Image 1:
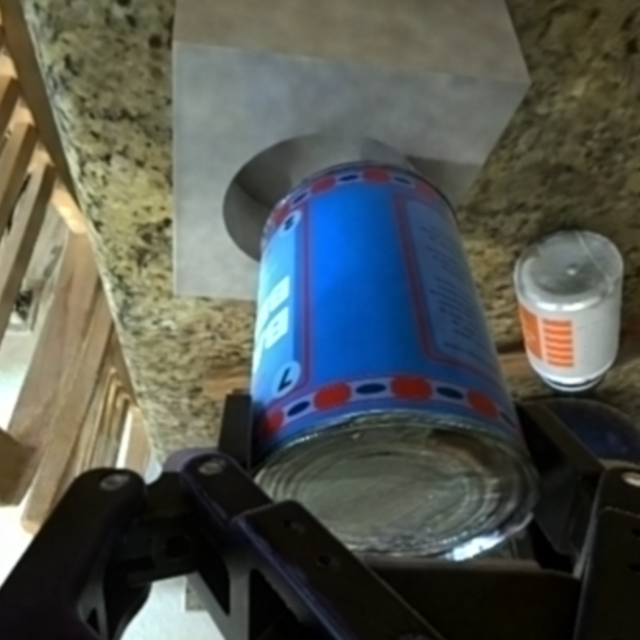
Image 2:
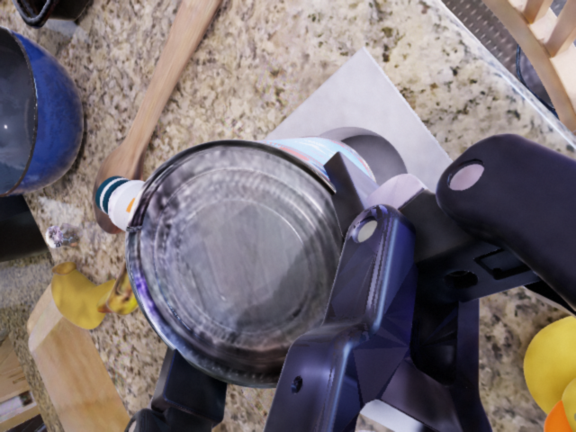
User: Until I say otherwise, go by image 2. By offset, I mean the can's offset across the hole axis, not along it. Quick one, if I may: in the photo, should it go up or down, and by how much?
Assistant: Up, 5.4 mm
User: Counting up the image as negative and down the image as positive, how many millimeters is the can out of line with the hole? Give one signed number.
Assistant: +5.4 mm
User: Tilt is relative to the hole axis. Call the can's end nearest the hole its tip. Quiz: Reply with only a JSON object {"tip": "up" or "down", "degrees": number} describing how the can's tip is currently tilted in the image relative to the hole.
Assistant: {"tip": "up", "degrees": 9.5}
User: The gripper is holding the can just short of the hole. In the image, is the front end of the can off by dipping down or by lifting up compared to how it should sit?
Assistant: up
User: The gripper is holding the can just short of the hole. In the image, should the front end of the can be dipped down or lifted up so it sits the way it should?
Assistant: down
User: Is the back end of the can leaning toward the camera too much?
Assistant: Yes
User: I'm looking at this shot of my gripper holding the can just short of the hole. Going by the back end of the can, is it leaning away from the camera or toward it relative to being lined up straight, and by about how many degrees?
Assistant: Toward the camera, 12.5°
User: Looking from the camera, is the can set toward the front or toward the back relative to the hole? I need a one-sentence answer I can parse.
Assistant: It is set toward the back.
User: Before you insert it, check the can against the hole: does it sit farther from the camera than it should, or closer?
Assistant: Farther
